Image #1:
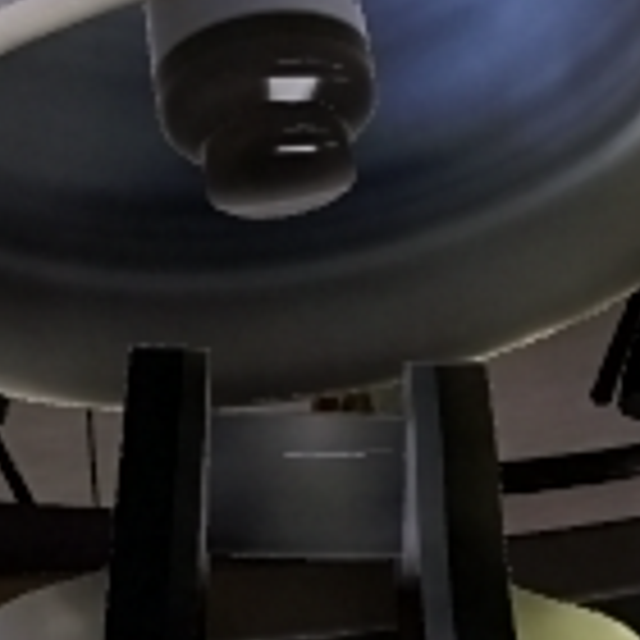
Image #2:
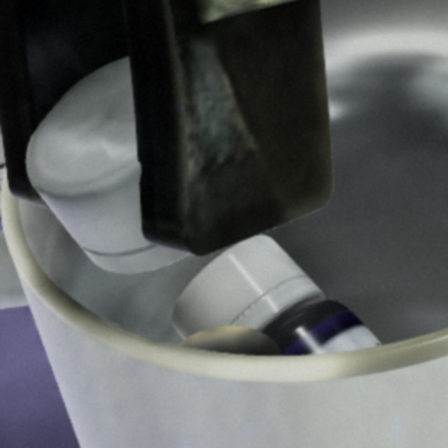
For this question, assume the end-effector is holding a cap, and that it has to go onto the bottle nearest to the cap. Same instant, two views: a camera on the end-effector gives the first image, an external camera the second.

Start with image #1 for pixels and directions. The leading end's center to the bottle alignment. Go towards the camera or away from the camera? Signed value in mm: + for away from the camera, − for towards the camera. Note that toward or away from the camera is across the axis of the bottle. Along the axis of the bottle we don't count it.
0.5
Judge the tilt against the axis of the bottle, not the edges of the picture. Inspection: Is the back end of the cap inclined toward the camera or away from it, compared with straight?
The back end is inclined 14° away from the camera.
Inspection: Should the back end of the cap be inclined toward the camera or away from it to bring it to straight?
The back end should be inclined 14° toward the camera.
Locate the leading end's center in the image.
[308, 419]
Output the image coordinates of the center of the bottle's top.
[281, 183]
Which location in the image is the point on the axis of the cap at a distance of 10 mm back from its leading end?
[306, 520]
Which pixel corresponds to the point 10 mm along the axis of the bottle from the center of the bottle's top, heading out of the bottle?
[296, 268]
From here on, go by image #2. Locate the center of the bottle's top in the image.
[219, 372]
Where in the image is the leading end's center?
[167, 200]
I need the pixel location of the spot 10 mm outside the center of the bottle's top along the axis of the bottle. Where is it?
[203, 312]
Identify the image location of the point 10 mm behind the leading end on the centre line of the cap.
[122, 140]
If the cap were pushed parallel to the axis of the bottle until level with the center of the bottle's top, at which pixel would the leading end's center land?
[211, 365]
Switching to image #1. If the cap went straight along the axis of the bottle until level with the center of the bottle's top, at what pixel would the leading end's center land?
[267, 183]
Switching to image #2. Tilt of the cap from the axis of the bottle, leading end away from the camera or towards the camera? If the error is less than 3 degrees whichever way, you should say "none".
none
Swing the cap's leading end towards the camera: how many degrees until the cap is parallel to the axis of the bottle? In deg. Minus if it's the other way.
1
